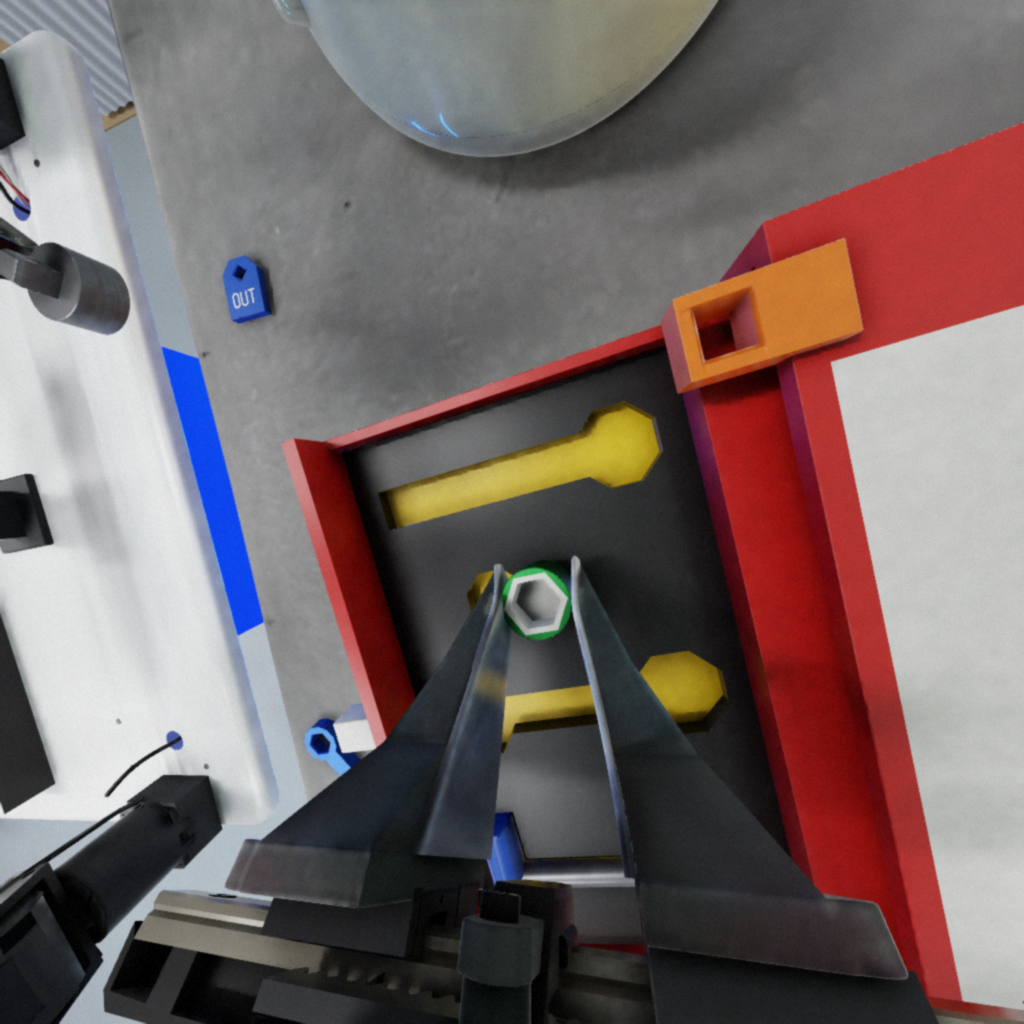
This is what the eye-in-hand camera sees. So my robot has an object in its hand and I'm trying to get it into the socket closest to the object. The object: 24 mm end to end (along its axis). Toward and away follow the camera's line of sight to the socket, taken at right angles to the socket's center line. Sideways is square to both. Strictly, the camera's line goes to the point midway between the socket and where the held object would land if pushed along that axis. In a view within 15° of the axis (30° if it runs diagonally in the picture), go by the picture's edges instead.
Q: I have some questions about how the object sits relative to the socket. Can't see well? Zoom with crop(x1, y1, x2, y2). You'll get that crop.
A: crop(470, 410, 760, 700)
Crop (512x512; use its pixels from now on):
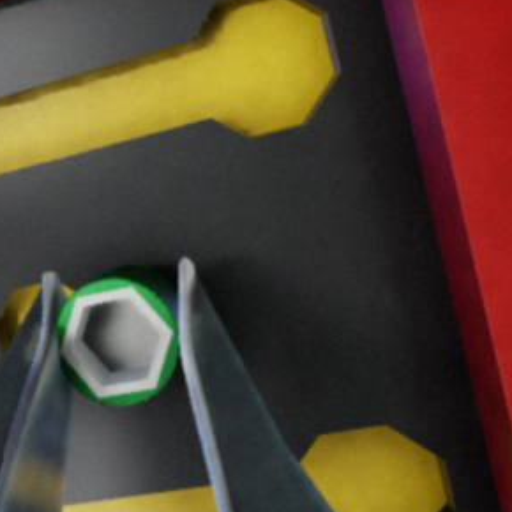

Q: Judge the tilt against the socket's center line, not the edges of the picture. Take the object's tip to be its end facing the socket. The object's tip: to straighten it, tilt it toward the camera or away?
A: Toward, by 7°.

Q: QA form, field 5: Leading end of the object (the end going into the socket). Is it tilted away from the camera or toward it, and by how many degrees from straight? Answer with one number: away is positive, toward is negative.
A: 7°

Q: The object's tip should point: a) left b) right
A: a

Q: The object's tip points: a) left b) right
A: b

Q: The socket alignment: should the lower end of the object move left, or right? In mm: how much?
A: Left, 14.6 mm

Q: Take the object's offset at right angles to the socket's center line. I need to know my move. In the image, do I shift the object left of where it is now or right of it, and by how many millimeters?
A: Left of it, 14.6 mm

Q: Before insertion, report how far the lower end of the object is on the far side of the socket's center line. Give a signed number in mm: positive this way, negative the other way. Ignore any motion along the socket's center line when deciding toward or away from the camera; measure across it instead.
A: -14.0

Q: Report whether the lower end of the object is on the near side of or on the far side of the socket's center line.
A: Near side

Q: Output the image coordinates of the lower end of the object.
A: (132, 317)

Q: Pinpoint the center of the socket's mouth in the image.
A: (49, 336)

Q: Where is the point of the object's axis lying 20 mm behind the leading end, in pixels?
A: (118, 337)

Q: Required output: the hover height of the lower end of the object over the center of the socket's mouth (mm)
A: 3.6 mm

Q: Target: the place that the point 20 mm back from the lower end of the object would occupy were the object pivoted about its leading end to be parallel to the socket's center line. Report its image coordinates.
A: (122, 354)

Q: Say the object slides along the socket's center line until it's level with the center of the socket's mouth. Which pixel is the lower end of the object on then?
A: (133, 311)
